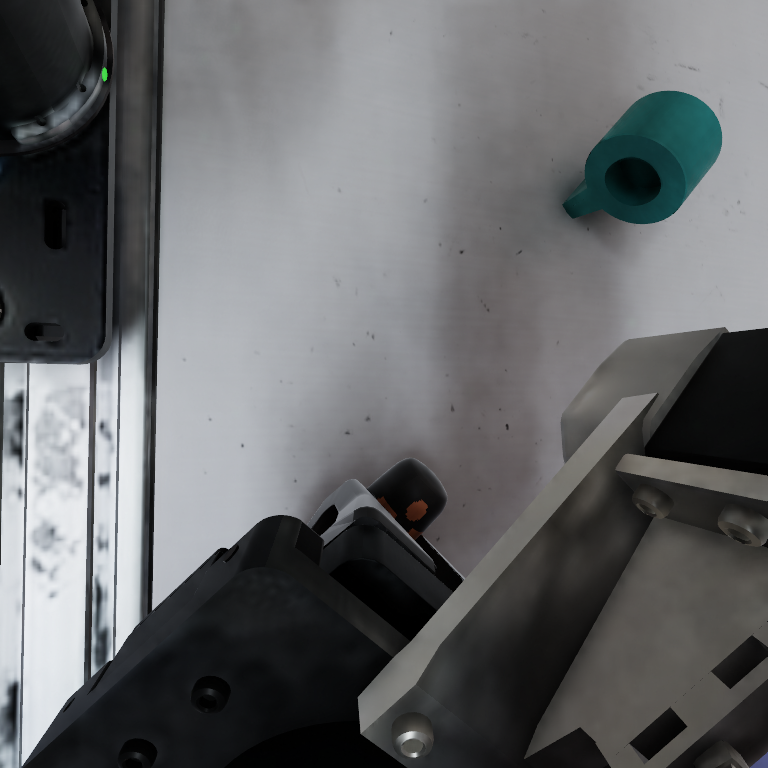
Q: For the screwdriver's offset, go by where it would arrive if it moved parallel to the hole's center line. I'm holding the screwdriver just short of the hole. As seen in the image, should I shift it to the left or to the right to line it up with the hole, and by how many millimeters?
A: To the left, 12.4 mm
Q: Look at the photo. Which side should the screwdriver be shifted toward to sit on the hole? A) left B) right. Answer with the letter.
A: A
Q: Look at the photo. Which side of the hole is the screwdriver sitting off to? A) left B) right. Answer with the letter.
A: B
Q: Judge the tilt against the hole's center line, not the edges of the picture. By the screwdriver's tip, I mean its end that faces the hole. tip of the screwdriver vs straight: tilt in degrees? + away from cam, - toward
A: -20°
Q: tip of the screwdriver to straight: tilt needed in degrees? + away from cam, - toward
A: +20°
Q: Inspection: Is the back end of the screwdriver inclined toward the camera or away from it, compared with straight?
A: The back end is inclined 20° away from the camera.
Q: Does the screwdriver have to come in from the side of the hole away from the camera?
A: No
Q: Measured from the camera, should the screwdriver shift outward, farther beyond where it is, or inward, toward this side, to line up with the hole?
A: Outward
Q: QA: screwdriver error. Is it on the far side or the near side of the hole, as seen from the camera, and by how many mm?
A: Near side, 15.3 mm
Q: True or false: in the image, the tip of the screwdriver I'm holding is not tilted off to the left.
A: True
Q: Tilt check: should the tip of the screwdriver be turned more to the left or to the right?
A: left
